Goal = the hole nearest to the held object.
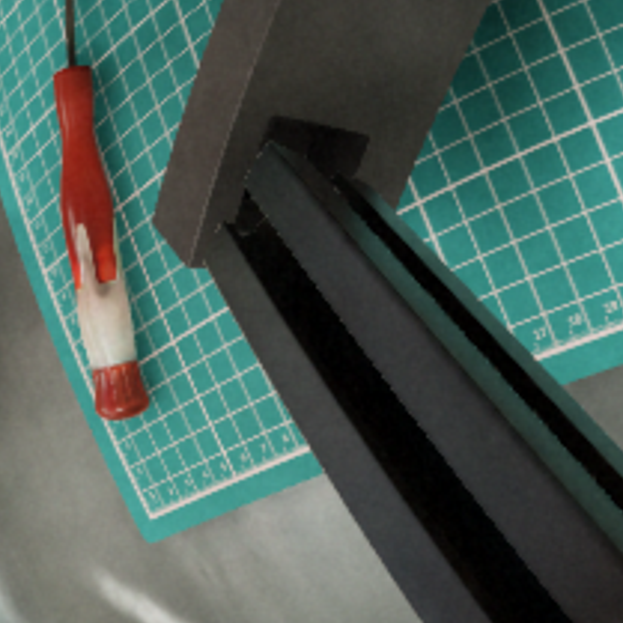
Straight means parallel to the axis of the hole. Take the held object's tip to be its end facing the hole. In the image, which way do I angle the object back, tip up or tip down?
Tip down

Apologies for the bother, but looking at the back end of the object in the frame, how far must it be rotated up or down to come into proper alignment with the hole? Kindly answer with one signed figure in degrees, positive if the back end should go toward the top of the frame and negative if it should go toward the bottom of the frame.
+6°

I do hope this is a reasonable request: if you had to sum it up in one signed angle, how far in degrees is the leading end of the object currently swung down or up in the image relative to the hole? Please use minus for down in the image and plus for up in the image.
+6°

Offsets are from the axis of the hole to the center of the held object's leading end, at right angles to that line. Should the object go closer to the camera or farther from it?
Farther

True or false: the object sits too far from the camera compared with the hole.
False

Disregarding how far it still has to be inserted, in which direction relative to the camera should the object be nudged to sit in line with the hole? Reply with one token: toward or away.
away

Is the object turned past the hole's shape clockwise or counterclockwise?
clockwise
